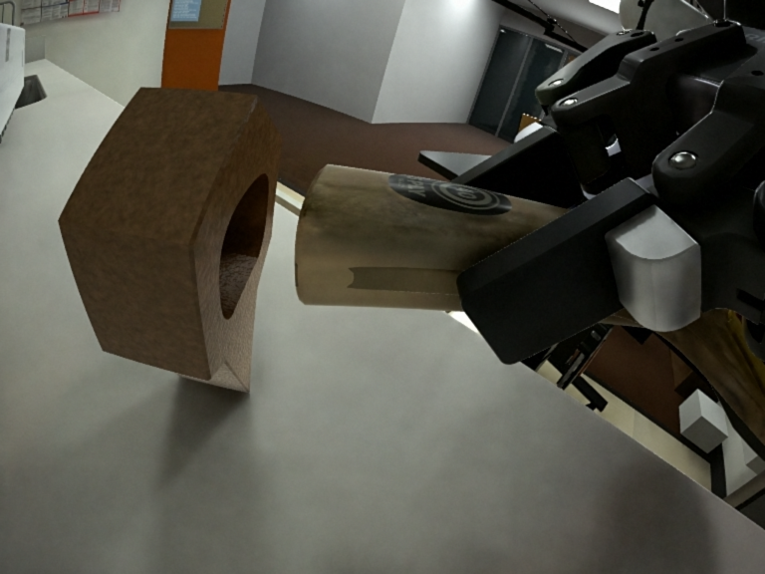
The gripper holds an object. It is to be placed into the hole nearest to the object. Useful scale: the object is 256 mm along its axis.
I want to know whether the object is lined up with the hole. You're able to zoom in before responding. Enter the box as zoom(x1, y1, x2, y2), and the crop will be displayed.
zoom(80, 20, 480, 420)
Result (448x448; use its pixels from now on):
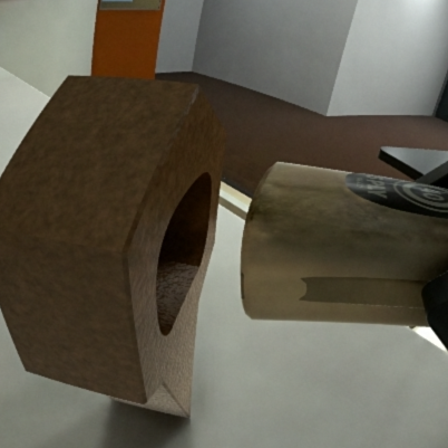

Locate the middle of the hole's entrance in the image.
(187, 245)

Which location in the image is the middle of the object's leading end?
(257, 232)

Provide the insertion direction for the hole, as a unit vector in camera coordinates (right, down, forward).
[-0.97, -0.19, -0.16]

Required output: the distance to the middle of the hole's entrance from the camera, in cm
8.0 cm

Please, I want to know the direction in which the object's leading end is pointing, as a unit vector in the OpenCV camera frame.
[-0.99, -0.12, -0.04]

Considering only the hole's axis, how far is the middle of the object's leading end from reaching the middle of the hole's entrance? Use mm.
13.5 mm

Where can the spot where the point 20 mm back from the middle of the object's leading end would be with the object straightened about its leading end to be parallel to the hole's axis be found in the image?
(357, 252)

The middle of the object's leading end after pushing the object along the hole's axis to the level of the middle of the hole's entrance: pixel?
(191, 219)

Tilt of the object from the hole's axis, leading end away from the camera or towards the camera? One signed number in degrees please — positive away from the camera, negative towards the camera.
7

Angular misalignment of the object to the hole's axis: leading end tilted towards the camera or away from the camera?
away

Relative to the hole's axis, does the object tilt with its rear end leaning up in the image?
yes

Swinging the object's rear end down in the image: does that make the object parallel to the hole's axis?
yes
